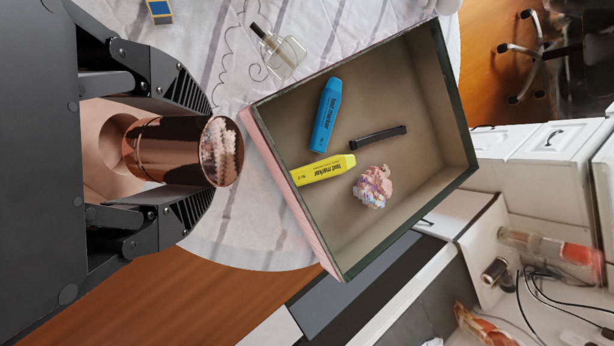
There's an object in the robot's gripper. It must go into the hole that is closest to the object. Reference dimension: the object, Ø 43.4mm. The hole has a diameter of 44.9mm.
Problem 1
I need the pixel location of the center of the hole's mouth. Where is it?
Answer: (127, 144)
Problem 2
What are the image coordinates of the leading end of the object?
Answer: (153, 150)
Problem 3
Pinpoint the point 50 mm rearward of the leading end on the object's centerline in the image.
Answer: (215, 151)
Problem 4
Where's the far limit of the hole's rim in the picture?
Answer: (150, 145)
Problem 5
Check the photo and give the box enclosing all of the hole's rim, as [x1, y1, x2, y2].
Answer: [98, 113, 150, 175]
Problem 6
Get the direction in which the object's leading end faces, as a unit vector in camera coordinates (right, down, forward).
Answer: [-0.95, -0.04, 0.32]
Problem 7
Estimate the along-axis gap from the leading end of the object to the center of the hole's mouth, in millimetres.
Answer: 32.0 mm
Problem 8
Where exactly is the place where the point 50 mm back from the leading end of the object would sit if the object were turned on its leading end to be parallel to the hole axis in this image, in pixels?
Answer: (224, 153)
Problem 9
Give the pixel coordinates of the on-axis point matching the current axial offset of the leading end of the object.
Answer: (167, 146)
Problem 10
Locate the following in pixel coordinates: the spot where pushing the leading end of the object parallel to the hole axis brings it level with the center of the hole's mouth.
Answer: (110, 148)
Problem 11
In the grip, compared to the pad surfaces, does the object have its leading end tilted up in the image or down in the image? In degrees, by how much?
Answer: up, 1 deg
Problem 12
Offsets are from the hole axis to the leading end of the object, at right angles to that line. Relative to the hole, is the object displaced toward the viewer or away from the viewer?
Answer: Toward the viewer
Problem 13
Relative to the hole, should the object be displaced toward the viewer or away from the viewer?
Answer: Away from the viewer
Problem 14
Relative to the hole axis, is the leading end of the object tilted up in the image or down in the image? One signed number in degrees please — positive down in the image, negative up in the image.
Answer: +1
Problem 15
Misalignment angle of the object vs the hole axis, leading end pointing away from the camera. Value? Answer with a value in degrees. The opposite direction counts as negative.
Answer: +11
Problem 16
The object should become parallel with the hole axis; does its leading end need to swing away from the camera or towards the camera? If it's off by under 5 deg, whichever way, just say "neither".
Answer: towards
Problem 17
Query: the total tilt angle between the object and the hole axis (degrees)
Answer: 11 deg
